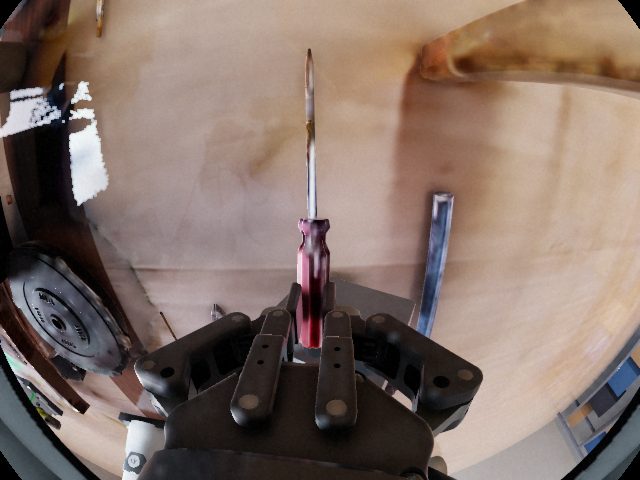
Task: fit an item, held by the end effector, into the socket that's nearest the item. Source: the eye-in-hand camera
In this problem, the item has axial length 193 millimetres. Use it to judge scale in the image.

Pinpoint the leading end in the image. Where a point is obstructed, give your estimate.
(313,343)
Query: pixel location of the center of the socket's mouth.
(318,345)
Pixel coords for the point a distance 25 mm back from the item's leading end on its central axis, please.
(313,310)
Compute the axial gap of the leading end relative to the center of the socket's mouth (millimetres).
14
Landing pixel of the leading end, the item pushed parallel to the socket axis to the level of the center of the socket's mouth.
(313,355)
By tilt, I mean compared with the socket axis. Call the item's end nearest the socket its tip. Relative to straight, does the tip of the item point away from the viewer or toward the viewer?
toward
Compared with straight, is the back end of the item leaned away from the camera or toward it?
Away from the camera
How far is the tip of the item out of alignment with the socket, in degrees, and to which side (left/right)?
3 degrees, left
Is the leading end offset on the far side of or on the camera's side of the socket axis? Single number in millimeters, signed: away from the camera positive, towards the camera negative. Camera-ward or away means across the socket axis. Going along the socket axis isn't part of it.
-9
